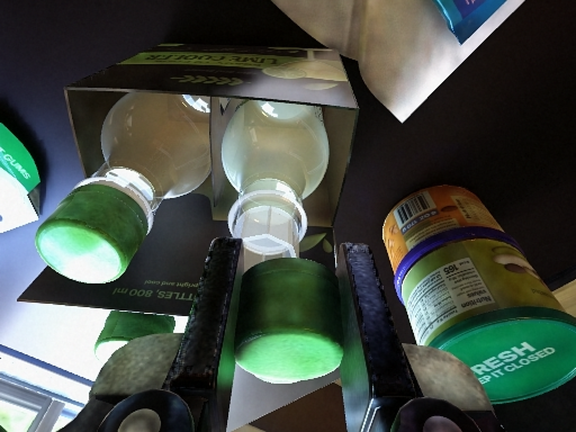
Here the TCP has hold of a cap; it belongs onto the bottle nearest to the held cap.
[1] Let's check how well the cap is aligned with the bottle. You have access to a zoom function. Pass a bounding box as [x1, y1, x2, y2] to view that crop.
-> [200, 170, 410, 380]
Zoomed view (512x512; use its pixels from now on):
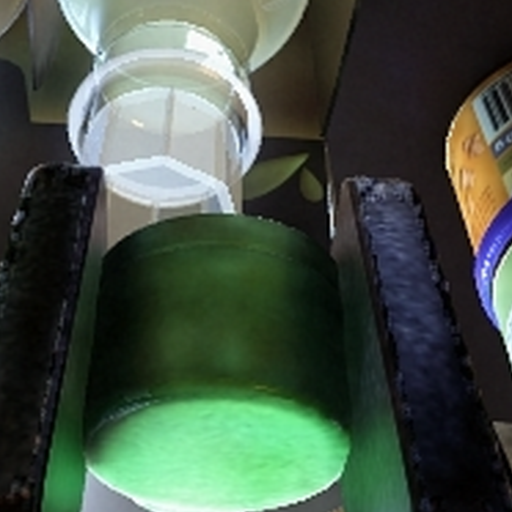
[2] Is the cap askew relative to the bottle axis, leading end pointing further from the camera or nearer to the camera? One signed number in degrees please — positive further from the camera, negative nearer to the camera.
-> -6
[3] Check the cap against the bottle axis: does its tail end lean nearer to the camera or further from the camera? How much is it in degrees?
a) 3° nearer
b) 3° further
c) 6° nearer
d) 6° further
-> d
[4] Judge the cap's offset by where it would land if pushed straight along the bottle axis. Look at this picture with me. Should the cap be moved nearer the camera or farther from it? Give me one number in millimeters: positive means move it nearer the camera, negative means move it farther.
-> -4.2 mm
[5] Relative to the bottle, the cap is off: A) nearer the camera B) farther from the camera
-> A
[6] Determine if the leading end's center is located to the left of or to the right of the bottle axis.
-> Right
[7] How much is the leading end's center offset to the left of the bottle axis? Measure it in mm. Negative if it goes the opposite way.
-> -7.6
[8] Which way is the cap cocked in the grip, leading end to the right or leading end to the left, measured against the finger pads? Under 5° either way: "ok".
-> ok
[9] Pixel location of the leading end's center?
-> [218, 293]
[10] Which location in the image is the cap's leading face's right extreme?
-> [342, 300]
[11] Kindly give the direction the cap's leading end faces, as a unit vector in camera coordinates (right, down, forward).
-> [0.02, -0.67, 0.74]
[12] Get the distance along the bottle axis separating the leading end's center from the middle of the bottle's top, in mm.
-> 14.4
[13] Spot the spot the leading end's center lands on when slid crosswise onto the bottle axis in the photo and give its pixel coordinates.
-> [144, 316]
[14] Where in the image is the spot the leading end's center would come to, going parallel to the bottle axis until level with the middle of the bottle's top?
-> [220, 199]
